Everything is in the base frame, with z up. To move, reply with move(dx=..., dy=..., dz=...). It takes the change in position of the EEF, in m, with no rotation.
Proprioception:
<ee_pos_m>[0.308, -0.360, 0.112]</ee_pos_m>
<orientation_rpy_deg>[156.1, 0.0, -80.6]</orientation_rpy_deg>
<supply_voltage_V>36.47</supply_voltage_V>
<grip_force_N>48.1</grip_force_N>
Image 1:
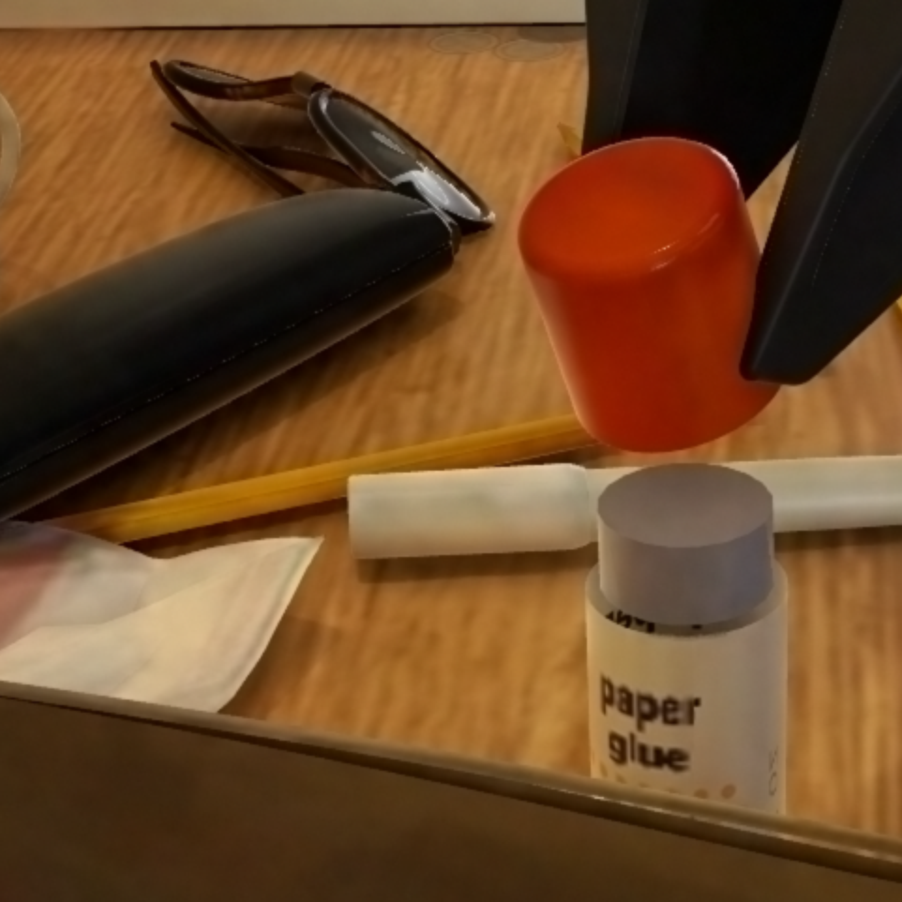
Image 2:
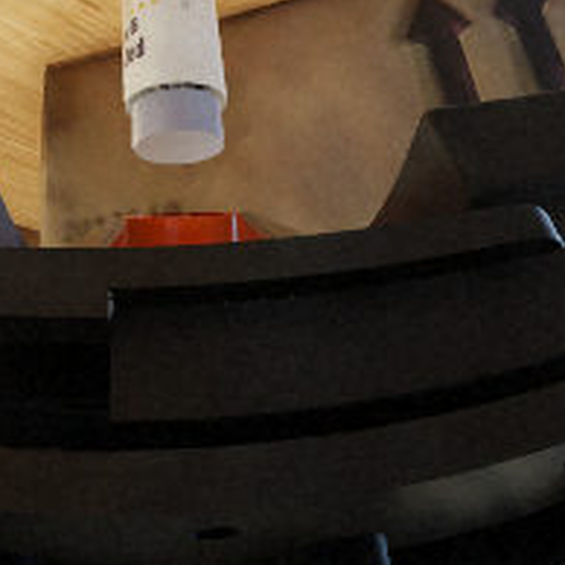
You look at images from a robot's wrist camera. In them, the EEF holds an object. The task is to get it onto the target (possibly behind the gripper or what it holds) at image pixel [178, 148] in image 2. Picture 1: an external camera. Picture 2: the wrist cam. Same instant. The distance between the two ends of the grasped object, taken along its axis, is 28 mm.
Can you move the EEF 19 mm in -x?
move(dx=-0.019, dy=0.000, dz=0.000)
